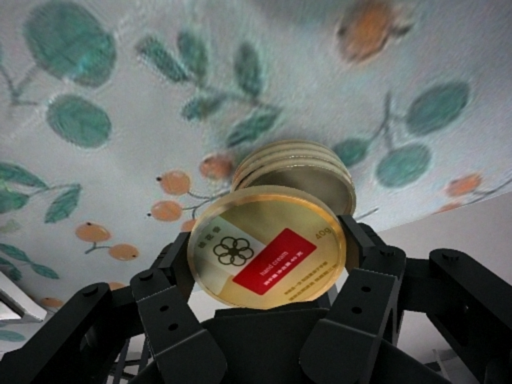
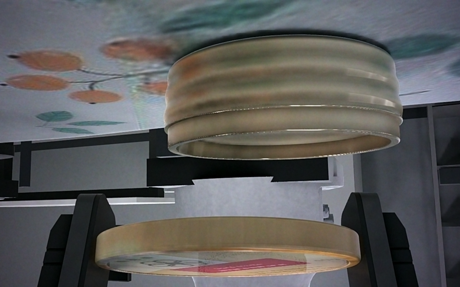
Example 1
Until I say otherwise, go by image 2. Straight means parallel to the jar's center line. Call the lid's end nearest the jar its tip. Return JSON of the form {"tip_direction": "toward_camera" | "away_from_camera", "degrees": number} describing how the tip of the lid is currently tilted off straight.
{"tip_direction": "away_from_camera", "degrees": 13}
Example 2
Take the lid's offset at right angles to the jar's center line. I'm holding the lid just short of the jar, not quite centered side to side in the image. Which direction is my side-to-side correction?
Rightward.
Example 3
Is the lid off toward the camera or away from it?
toward
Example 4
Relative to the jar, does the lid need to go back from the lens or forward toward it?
Back from the lens, 8.4 mm.
